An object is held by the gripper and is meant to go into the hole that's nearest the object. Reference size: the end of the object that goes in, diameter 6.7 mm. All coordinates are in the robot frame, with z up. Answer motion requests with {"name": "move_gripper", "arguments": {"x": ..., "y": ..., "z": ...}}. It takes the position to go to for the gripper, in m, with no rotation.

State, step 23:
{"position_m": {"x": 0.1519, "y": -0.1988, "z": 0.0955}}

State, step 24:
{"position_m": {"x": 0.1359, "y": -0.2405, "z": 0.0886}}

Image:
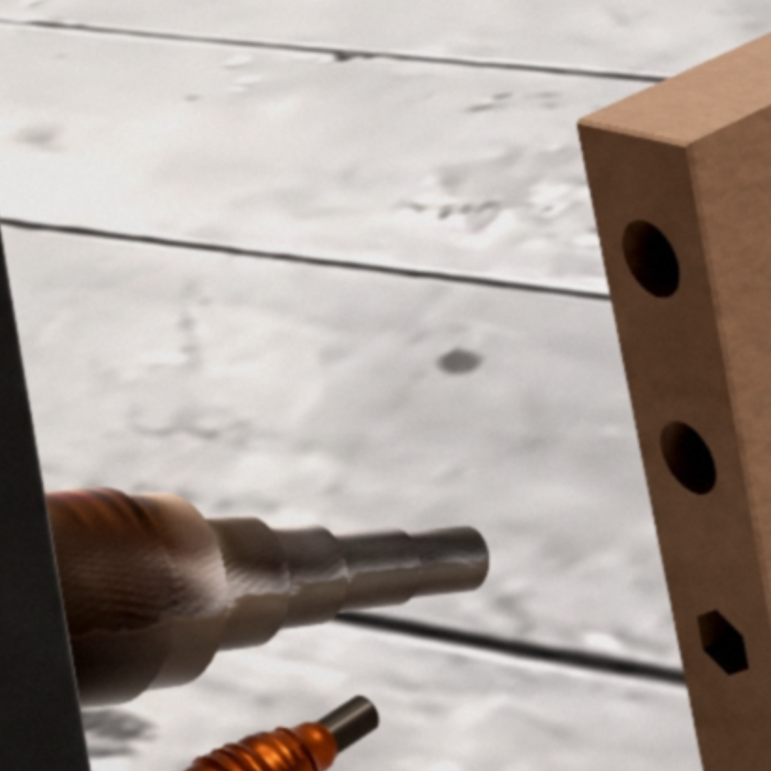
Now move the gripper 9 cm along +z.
{"name": "move_gripper", "arguments": {"x": 0.1359, "y": -0.2405, "z": 0.1786}}
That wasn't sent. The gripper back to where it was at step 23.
{"name": "move_gripper", "arguments": {"x": 0.1519, "y": -0.1988, "z": 0.0955}}
